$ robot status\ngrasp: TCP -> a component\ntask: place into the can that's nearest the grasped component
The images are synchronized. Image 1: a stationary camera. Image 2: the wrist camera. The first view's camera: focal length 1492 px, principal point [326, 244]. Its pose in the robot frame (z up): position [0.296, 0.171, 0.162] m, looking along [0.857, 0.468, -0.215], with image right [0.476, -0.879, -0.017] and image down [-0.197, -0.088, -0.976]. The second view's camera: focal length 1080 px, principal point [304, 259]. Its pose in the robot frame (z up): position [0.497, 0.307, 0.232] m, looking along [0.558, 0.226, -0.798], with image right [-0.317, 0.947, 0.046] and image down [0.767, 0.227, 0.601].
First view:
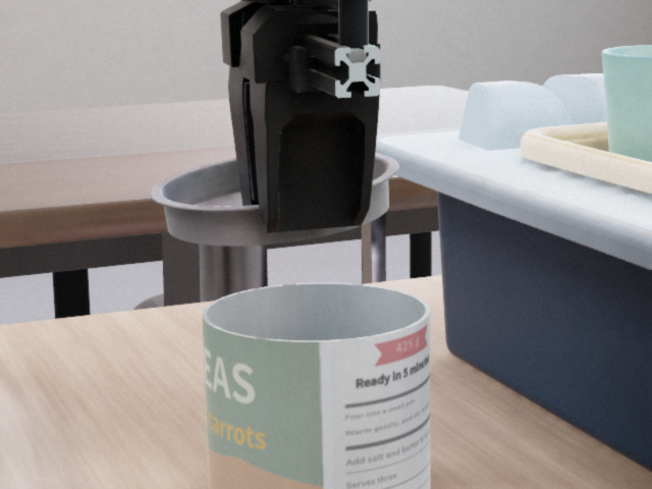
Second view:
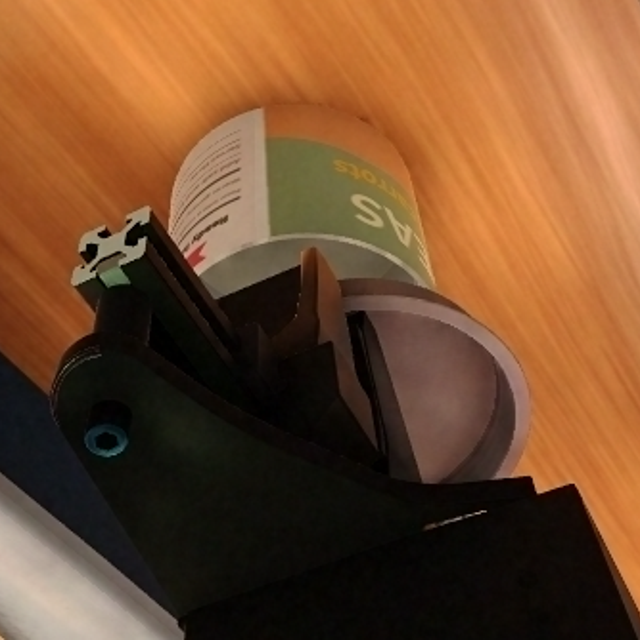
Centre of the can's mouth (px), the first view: [316, 310]
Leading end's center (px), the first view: [279, 215]
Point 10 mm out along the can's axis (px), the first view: [315, 275]
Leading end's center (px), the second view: [347, 404]
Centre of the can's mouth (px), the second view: [302, 349]
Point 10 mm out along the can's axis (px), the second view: [304, 380]
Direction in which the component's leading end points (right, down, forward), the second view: [-0.12, -0.55, 0.82]
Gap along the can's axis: 28.8 mm
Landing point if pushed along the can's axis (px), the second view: [336, 309]
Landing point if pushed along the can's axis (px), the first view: [281, 320]

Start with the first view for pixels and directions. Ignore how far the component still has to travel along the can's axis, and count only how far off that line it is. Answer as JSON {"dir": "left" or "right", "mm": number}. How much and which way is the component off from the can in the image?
{"dir": "left", "mm": 9.4}

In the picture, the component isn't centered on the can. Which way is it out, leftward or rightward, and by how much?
Leftward, 9.4 mm

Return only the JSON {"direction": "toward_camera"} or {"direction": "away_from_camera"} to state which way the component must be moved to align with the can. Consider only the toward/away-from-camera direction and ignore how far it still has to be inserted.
{"direction": "away_from_camera"}

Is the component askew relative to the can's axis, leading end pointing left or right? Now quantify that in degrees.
Right, 5°

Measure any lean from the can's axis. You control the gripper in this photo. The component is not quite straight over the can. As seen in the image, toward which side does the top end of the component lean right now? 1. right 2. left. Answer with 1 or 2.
2

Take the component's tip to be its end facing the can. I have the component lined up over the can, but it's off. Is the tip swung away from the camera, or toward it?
Away from the camera.
